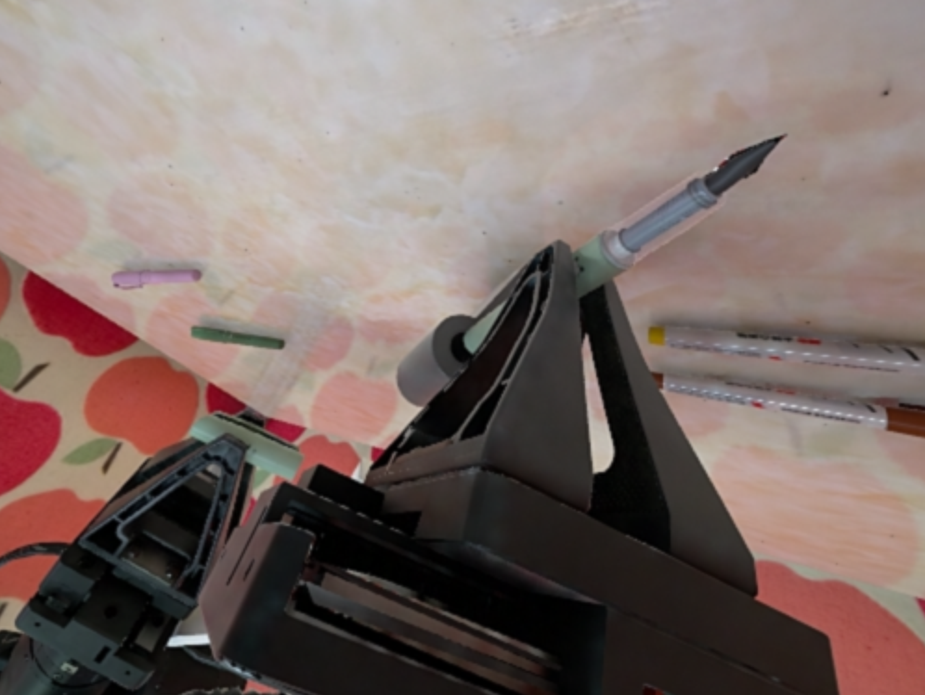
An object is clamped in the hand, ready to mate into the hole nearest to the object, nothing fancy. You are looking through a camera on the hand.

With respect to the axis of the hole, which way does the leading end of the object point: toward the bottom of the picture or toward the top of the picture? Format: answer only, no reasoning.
down
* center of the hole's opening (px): (465, 347)
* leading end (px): (473, 342)
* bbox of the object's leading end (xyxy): [462, 330, 484, 355]
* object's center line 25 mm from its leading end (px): (507, 320)
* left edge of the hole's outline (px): (450, 346)
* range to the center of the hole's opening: 18.9 cm
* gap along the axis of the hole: 1.7 mm
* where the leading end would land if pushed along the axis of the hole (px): (471, 343)
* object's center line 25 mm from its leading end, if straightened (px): (501, 322)
